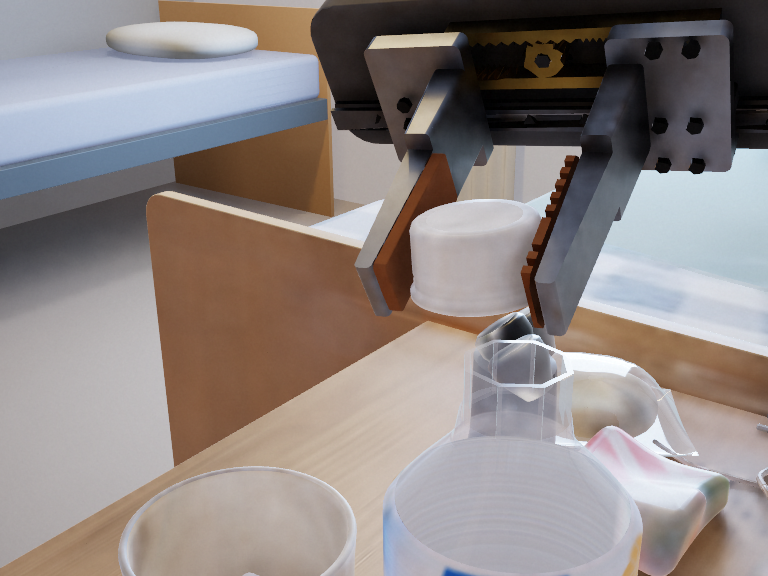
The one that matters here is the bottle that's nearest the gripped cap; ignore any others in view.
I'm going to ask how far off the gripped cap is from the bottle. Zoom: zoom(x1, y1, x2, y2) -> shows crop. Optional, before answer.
zoom(380, 170, 690, 480)
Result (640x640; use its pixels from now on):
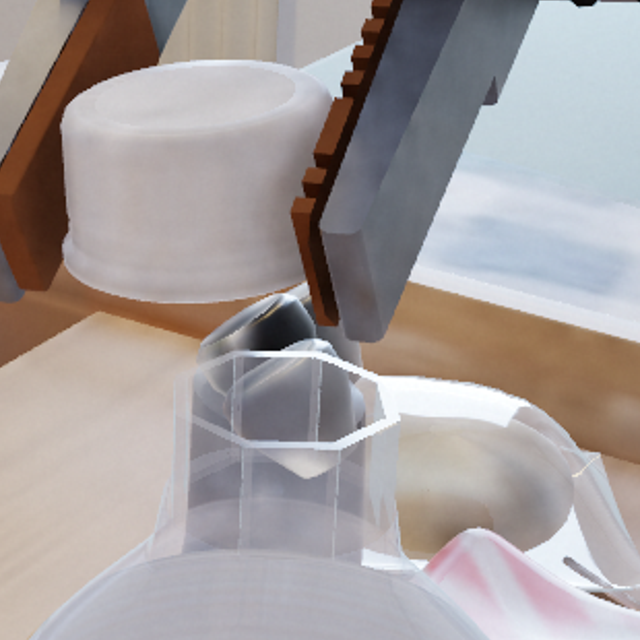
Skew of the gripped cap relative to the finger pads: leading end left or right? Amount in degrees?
Right, 1°
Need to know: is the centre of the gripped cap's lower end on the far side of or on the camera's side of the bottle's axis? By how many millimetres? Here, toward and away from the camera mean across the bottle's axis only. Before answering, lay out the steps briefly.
Leading end at (207, 248), bottle at (285, 397)
Gap along the axis ≈ 14.3 mm
Pushed straight on, it lands at (203, 371)
Its miss has a component of 21.7 px away from the camera
Scale that way ≈ 4.07 px/mm
Offset = 21.7 / 4.07 = 5.3 mm
=> Far side, 5.3 mm
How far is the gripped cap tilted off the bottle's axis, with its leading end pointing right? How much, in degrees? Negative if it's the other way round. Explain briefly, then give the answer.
Leading end at (207, 248)
10 mm back along its center line: (199, 159)
If it were straight, that would be at (210, 158)
The difference has a component of 10.3 px left
At about 9.7 px/mm, that's 10.3 / 9.7 = 1.1 mm
Its tail end leans asin(1.1 / 10) = 6° that way, so its leading end points right
=> 6
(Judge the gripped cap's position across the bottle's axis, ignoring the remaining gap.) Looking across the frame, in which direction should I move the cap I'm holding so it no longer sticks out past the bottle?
To the right.
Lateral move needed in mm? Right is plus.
8.8 mm
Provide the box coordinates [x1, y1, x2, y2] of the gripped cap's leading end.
[64, 197, 353, 307]
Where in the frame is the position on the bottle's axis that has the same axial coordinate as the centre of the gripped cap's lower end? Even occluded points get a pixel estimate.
(291, 271)
